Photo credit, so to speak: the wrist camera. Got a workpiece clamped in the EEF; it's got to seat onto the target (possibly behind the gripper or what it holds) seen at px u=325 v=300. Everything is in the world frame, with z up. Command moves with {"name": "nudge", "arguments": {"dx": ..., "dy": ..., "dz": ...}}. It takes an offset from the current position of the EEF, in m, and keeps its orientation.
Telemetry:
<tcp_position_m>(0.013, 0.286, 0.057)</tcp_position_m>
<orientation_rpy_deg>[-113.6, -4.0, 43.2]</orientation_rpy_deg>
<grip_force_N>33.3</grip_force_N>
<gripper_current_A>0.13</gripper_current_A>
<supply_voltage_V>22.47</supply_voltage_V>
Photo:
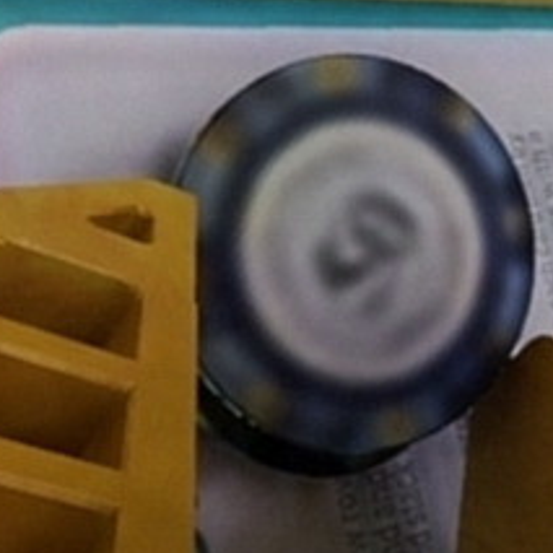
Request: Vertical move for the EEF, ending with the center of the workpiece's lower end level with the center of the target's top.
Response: {"name": "nudge", "arguments": {"dx": 0.000, "dy": 0.000, "dz": -0.015}}

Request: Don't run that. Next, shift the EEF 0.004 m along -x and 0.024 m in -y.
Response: {"name": "nudge", "arguments": {"dx": -0.004, "dy": -0.024, "dz": 0.000}}
